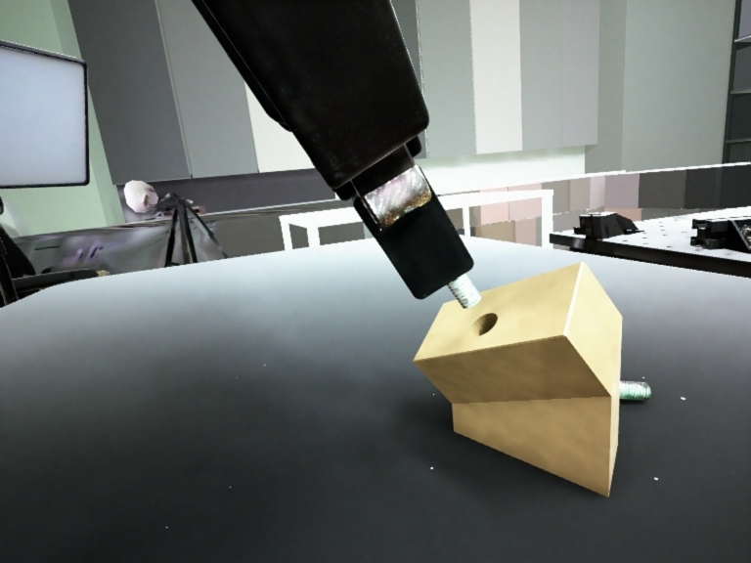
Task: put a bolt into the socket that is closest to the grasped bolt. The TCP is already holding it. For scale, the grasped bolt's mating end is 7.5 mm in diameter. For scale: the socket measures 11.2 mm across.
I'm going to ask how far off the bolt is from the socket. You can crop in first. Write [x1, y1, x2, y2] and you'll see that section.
[430, 260, 530, 360]
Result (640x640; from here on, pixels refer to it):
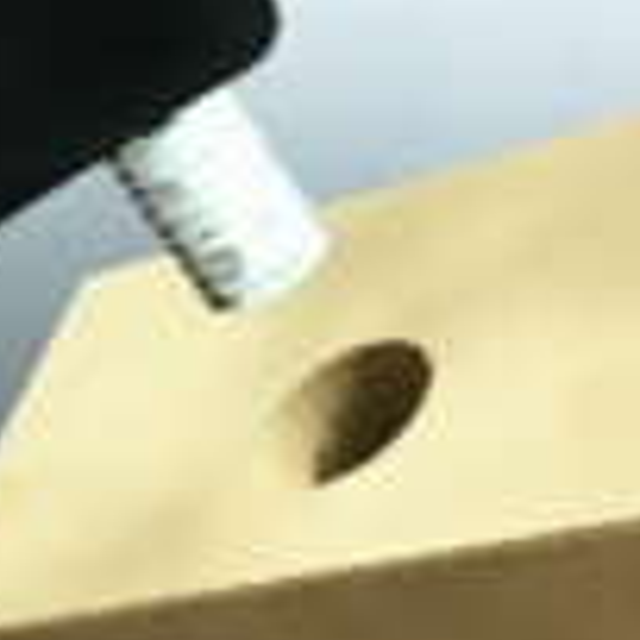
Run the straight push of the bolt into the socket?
No. Tilt the bolt's tail end 4 deg left and 2 deg closer to the camera, pivoting on its leading end. Shift the bolt 1.9 mm left. Then slide it straight in.
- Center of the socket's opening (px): [341, 414]
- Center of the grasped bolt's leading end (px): [265, 265]
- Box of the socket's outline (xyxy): [253, 339, 432, 491]
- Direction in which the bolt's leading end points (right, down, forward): [0.59, 0.77, 0.25]
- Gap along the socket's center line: 9.6 mm
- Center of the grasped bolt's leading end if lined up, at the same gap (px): [238, 290]
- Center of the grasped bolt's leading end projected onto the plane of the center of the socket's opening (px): [367, 389]
